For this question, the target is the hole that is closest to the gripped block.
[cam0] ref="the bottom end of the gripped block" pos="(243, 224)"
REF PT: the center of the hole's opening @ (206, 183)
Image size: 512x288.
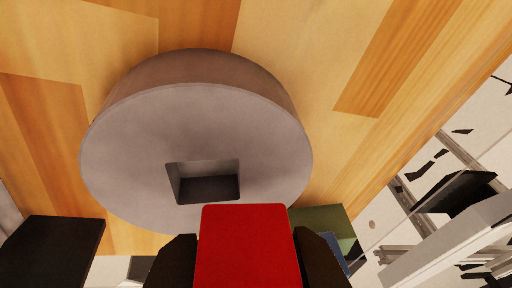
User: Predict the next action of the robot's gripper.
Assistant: Tilt the gripped block's rear end 3.7° right, pivoting on its leading end. Shift the gripped block 15 mm left and 1 mm away from the camera. Then slide it straight in.
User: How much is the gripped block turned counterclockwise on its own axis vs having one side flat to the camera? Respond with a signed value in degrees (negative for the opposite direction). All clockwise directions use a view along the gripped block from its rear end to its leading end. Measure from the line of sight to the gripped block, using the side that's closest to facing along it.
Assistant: -2.8
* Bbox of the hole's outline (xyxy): [163, 157, 239, 205]
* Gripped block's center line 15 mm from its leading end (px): (244, 263)
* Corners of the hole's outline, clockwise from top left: (163, 162), (239, 157), (239, 199), (177, 205)
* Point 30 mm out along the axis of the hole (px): (204, 247)
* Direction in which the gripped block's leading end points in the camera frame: [-0.07, -0.65, 0.76]
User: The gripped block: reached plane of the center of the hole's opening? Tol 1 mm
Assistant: No
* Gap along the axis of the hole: 23 mm
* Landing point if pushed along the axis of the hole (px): (238, 179)
